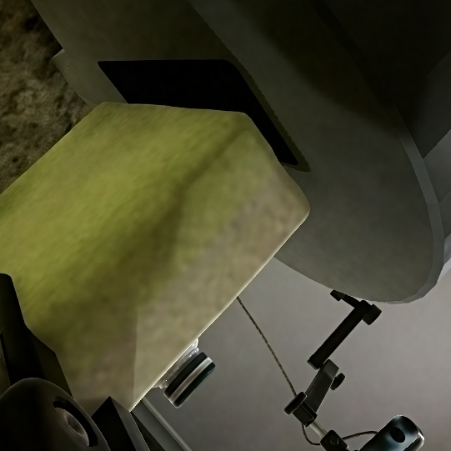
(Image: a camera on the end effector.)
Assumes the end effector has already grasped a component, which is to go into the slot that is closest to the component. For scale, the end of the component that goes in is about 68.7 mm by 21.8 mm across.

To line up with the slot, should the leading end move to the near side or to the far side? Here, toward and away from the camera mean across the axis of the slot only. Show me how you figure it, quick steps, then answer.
Leading end at (186, 138), slot at (173, 101)
Gap along the axis ≈ 4.2 mm
Pushed straight in, it lands at (200, 125)
Its miss has a component of 3.1 px to the near side
Scale that way ≈ 1.36 px/mm
Offset = 3.1 / 1.36 = 2.3 mm
Final answer: far side
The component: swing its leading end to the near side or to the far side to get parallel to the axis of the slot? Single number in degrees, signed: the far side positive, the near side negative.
-2
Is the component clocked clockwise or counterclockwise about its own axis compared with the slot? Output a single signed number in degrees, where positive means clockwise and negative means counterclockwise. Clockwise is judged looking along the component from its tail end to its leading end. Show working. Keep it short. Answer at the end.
Across its leading end, its midline runs from (157, 100) to (214, 174)
Matched to the slot, that would run from (157, 100) to (213, 174)
So it's rolled about 1° counterclockwise
Final answer: -1
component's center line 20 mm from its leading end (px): (119, 204)
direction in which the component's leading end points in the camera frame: [0.70, -0.69, 0.20]
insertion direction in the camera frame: [0.71, -0.68, 0.17]
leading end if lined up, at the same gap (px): (160, 114)
